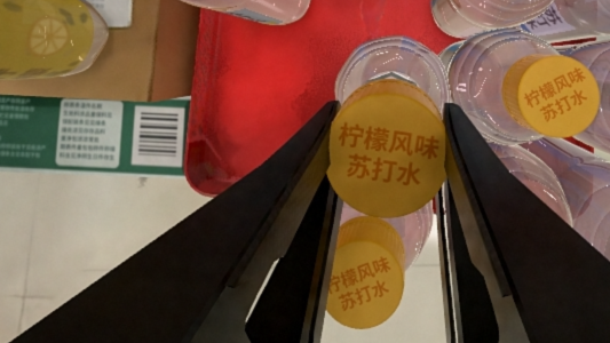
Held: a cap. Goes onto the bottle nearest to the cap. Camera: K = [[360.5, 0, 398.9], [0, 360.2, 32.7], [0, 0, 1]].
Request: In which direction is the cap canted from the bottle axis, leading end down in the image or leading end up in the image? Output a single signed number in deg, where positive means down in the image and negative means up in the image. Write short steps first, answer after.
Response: Leading end at (389, 133)
10 mm back along its center line: (387, 144)
If it were straight, that would be at (387, 141)
The difference has a component of 3.6 px down in the image
At about 3.95 px/mm, that's 3.6 / 3.95 = 0.9 mm
Its tail end leans asin(0.9 / 10) = 5° that way, so its leading end points up in the image
Answer: -5

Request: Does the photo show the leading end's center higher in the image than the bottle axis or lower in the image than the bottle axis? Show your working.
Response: Leading end at (389, 133), bottle at (390, 107)
Gap along the axis ≈ 29.0 mm
Pushed straight on, it lands at (391, 117)
Its miss has a component of 9.8 px down in the image
Scale that way ≈ 2.76 px/mm
Offset = 9.8 / 2.76 = 3.6 mm
Answer: Lower
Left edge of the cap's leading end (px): (334, 133)
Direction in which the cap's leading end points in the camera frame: [0.00, -0.01, 1.00]
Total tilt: 5°
